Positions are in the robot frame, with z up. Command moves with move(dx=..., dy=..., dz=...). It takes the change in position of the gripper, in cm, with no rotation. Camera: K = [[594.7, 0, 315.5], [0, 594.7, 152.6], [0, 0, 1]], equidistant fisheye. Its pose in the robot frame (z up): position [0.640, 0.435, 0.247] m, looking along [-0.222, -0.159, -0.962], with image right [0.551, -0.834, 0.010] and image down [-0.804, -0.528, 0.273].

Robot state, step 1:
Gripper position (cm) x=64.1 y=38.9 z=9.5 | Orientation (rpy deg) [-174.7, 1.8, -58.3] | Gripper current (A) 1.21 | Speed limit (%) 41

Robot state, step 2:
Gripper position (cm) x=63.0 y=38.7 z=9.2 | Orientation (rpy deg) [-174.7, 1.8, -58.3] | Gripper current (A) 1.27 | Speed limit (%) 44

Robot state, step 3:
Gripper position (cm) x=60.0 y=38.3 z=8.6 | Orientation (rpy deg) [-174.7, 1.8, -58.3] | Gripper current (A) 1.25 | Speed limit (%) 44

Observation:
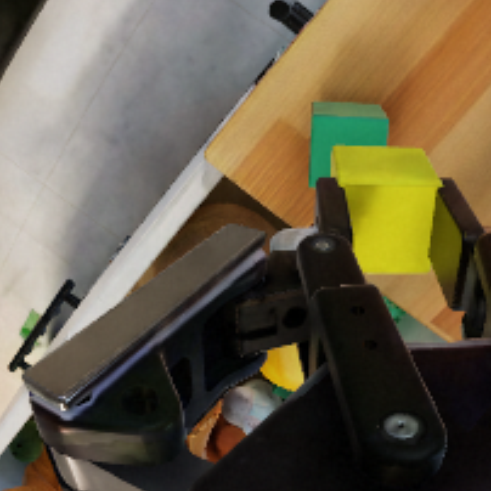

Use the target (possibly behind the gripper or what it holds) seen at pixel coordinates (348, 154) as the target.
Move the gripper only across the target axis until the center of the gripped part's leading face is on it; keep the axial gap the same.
move(dx=-0.3, dy=0.6, dz=0.0)
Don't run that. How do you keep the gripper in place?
move(dx=0.0, dy=0.0, dz=0.0)
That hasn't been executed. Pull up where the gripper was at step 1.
x=64.1 y=38.9 z=9.5
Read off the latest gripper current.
1.25 A
